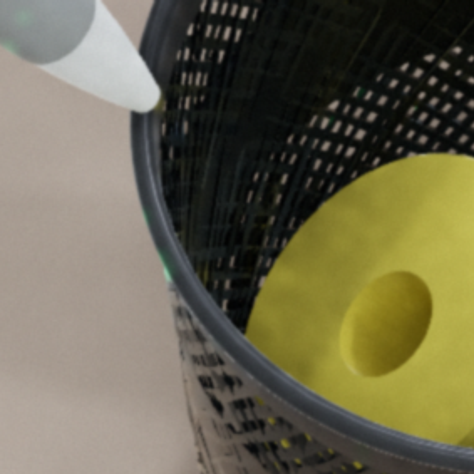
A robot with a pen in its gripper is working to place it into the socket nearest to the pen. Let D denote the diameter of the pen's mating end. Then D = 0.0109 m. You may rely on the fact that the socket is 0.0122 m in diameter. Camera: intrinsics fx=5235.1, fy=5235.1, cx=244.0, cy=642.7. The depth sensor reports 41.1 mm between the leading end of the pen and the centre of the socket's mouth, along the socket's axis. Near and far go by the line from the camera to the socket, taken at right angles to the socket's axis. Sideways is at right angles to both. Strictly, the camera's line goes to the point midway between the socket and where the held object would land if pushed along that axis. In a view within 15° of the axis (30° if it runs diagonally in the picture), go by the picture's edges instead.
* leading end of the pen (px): (147, 99)
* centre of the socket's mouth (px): (385, 324)
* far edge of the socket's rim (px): (352, 301)
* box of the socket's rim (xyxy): [339, 271, 432, 377]
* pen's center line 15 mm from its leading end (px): (60, 26)
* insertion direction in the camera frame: [0.62, 0.36, 0.70]
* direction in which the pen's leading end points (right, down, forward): [0.55, 0.40, 0.73]
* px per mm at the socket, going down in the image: 9.5
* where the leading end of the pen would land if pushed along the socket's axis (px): (392, 266)
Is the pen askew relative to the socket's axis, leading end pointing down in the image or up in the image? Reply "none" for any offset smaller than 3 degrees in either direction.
down
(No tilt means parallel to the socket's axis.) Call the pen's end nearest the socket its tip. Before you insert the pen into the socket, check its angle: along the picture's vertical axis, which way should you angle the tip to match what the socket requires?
Up
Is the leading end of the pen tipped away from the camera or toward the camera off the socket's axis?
away
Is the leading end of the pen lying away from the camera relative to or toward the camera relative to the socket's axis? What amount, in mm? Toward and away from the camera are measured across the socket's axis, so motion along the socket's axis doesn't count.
away, 4 mm
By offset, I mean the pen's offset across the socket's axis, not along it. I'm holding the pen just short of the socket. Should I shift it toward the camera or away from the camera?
I should shift it toward the camera.
